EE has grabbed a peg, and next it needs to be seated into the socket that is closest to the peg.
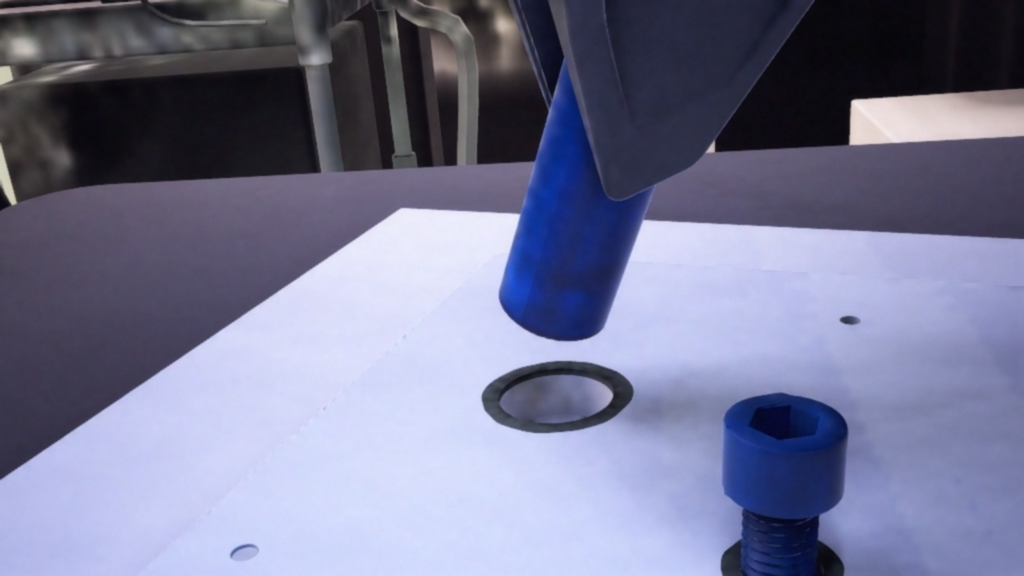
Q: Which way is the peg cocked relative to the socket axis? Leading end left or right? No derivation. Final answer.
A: Left
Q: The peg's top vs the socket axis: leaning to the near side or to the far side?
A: Near side
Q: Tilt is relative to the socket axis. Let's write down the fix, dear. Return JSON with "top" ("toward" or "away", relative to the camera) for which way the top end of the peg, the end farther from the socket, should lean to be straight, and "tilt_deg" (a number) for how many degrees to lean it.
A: {"top": "away", "tilt_deg": 15}
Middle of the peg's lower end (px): [552, 306]
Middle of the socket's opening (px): [555, 394]
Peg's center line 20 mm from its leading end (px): [589, 190]
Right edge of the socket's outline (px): [613, 390]
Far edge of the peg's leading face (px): [553, 274]
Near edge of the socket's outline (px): [557, 423]
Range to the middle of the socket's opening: 15.9 cm
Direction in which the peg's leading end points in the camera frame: [-0.23, 0.78, 0.58]
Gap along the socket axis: 14.1 mm
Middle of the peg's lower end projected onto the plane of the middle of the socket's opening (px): [558, 394]
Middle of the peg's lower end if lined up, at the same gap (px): [549, 307]
